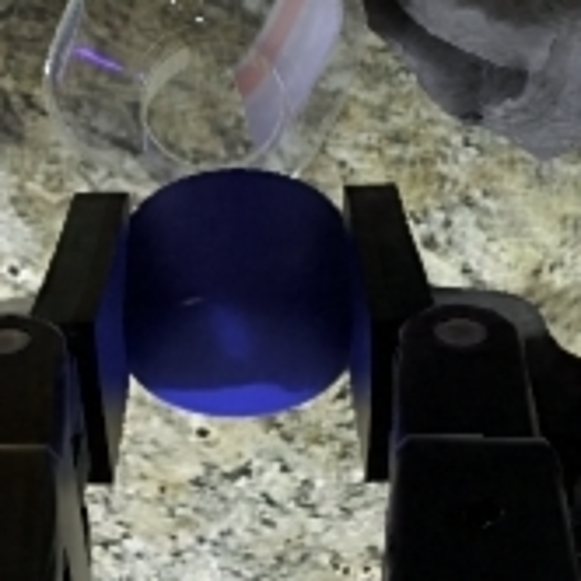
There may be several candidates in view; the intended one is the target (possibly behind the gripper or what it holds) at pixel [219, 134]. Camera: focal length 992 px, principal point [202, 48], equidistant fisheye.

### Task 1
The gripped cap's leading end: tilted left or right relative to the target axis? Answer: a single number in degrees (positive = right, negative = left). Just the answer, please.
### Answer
6
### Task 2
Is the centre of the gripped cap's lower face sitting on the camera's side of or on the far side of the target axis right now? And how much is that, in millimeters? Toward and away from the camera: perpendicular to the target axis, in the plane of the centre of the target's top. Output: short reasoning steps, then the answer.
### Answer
Leading end at [236, 248], target at [219, 134]
Gap along the axis ≈ 29.9 mm
Pushed straight on, it lands at [222, 170]
Its miss has a component of 35.4 px away from the camera
Scale that way ≈ 5.68 px/mm
Offset = 35.4 / 5.68 = 6.2 mm
=> 6.2 mm to the far side
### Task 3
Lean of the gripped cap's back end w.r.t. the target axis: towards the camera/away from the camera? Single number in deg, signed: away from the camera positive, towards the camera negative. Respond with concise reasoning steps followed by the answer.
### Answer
Leading end at [236, 248]
20 mm back along its center line: [239, 366]
If it were straight, that would be at [248, 319]
The difference has a component of 51.6 px away from the camera
At about 6.92 px/mm, that's 51.6 / 6.92 = 7.5 mm
Its back end leans asin(7.5 / 20) = 22° that way, so its leading end points towards the camera
=> 22
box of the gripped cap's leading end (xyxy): [122, 166, 348, 317]
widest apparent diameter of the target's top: 155 px
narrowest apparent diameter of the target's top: 144 px
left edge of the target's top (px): [142, 147]
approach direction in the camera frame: [-0.04, -0.24, 0.97]
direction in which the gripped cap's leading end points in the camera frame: [0.00, -0.60, 0.80]
